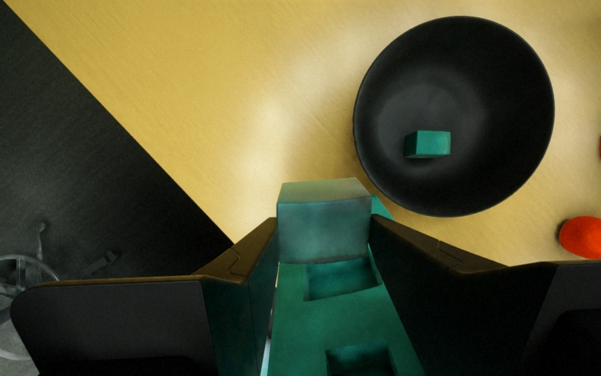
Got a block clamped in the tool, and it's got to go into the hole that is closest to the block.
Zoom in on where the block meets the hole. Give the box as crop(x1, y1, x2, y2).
crop(240, 86, 530, 376)
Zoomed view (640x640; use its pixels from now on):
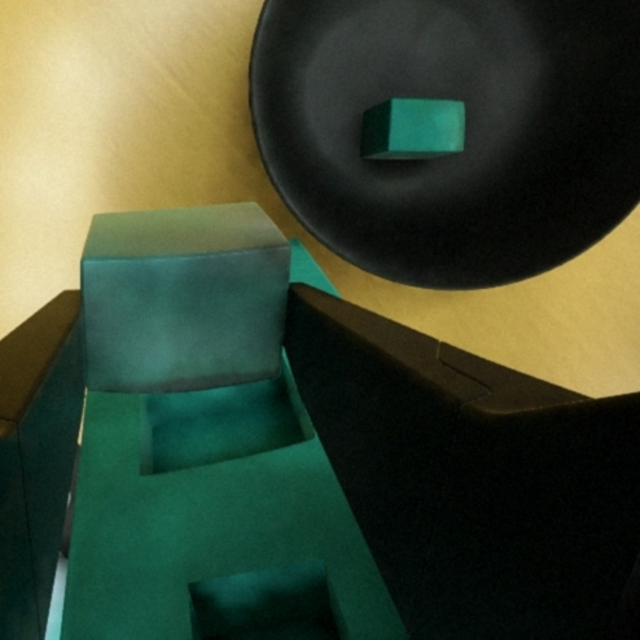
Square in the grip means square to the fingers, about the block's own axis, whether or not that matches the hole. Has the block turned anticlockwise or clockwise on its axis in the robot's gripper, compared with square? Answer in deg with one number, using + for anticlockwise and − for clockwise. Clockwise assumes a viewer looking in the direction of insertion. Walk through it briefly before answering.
Across its leading end, its midline runs from [92, 355] to [263, 348]
Square in the fingers, that would run from [92, 356] to [263, 347]
So it's rolled about 1° clockwise
Answer: -1
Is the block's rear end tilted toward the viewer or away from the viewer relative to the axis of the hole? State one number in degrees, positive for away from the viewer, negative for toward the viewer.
2
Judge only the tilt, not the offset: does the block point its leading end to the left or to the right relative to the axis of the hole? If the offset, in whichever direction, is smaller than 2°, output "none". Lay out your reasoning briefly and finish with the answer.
Leading end at [178, 351]
30 mm back along its center line: [176, 226]
If it were straight, that would be at [148, 232]
The difference has a component of 28.9 px to the right
At about 4.79 px/mm, that's 28.9 / 4.79 = 6.0 mm
Its rear end leans asin(6.0 / 30) = 12° that way, so its leading end points to the left
Answer: left
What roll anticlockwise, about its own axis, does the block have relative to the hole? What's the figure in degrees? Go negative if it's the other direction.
1
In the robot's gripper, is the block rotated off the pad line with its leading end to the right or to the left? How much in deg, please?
right, 1°
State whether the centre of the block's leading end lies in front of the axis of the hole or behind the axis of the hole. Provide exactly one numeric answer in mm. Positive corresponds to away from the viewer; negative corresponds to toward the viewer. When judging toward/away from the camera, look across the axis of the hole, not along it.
-21.1
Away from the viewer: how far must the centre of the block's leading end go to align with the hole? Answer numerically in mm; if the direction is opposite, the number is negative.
21.1
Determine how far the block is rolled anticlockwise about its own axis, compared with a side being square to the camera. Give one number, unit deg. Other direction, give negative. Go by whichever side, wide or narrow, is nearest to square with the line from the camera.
5
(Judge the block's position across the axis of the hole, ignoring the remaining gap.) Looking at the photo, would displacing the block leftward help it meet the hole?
No
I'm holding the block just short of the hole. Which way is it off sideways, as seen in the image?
Left.
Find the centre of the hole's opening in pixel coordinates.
[217, 408]
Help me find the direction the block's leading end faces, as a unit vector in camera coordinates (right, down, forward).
[0.04, 0.95, 0.31]
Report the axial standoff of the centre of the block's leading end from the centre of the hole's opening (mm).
35.4 mm
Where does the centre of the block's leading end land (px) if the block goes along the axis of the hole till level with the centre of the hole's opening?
[207, 470]
